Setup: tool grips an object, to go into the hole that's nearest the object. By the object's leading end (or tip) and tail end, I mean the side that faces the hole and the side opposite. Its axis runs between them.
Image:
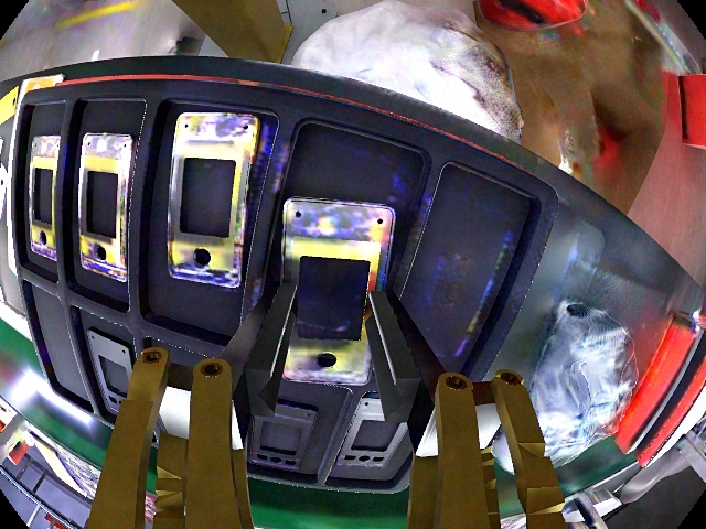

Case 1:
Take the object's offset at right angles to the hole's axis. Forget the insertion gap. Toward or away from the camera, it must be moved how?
Toward the camera

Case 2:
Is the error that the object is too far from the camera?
Yes

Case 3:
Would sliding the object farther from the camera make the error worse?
Yes

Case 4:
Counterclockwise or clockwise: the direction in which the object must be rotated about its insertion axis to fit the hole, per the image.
clockwise

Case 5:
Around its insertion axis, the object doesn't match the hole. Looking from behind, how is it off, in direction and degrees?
Counter-clockwise by 9°

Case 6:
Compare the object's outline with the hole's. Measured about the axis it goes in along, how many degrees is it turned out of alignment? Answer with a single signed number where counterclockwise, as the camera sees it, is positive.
+9 degrees
